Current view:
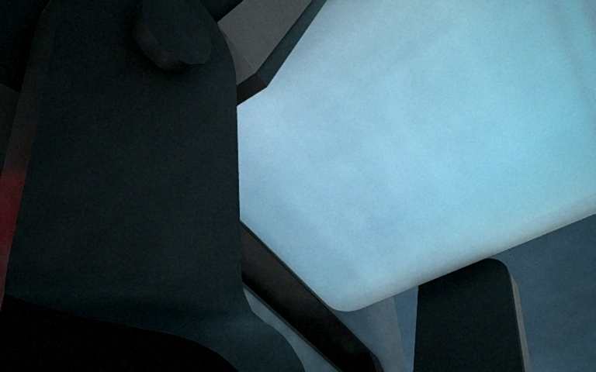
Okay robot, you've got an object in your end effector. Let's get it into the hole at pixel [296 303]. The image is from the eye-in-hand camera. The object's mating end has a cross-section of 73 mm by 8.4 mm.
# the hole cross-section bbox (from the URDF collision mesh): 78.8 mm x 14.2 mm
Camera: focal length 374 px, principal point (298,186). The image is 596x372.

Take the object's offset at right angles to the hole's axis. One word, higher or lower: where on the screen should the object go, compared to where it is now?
lower
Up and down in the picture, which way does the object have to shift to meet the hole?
Down
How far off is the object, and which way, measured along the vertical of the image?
18.8 mm toward the top
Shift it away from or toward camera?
Away
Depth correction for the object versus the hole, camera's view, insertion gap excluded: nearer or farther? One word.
farther
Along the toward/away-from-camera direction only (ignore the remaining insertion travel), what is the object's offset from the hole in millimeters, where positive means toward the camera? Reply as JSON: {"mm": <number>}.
{"mm": 2.1}
